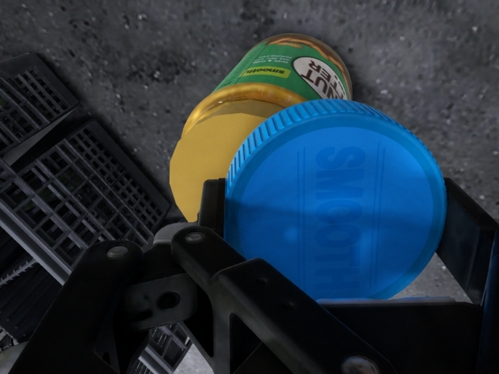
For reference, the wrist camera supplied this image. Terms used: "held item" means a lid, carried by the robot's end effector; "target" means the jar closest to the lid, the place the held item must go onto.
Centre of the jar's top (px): (245, 189)
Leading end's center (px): (323, 198)
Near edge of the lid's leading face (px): (355, 101)
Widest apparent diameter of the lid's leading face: 201 px
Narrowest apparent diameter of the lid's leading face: 181 px
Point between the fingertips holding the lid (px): (321, 192)
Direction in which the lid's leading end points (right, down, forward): [-0.03, -0.36, 0.93]
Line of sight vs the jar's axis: 34°
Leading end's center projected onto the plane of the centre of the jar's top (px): (327, 179)
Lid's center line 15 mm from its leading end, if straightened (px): (319, 221)
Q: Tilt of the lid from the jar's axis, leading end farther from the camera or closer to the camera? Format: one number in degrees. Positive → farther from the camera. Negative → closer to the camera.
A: 14
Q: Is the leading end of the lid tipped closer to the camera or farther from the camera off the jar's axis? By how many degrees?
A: 14° farther
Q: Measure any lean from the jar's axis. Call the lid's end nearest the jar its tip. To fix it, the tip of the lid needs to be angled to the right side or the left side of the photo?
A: It needs to be angled to the right side.
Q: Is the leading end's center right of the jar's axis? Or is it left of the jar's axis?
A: Right
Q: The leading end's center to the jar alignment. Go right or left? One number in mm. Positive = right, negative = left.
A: -29.3
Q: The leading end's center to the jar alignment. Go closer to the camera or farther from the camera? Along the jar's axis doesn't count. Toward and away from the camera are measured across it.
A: Farther
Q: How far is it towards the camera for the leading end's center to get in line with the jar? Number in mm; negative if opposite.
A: -17.2
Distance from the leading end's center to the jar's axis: 33.9 mm
